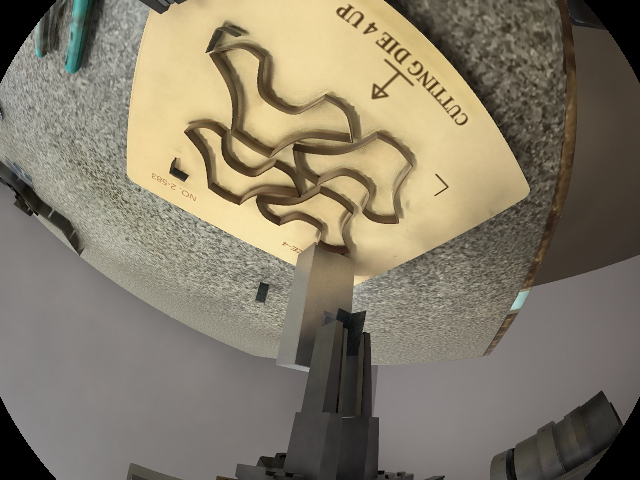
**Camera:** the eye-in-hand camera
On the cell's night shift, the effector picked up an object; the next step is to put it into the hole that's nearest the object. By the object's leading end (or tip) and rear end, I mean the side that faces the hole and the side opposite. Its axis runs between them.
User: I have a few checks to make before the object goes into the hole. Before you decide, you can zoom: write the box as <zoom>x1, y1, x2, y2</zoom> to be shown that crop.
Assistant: <zoom>260, 290, 370, 400</zoom>
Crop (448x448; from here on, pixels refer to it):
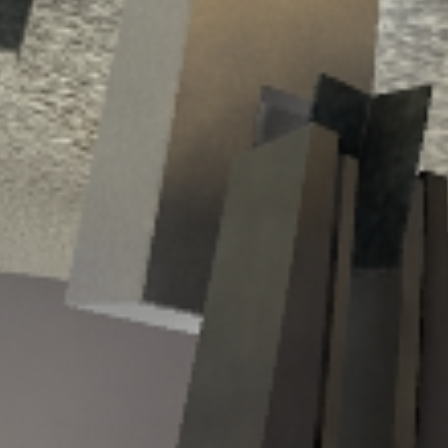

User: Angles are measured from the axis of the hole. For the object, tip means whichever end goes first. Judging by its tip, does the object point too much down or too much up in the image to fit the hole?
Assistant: up

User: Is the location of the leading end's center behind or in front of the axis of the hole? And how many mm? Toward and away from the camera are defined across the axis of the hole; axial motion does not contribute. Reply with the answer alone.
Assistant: in front, 9.1 mm

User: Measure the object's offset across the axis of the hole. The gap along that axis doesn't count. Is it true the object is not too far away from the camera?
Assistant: Yes

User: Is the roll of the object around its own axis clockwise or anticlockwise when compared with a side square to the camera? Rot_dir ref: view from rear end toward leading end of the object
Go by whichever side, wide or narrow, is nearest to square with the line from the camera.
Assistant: clockwise

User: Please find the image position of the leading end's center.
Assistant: (325, 175)

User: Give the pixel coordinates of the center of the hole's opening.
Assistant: (285, 183)

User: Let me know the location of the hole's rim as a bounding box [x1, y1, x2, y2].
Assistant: [237, 83, 328, 282]

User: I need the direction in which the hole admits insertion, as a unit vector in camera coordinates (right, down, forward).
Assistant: [-0.56, 0.43, 0.71]

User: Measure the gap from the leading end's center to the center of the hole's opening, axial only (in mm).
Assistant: 20.5 mm

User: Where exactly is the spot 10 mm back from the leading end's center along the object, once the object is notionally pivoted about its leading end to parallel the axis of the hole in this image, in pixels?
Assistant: (377, 162)

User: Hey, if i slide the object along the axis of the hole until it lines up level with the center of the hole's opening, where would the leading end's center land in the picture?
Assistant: (236, 195)
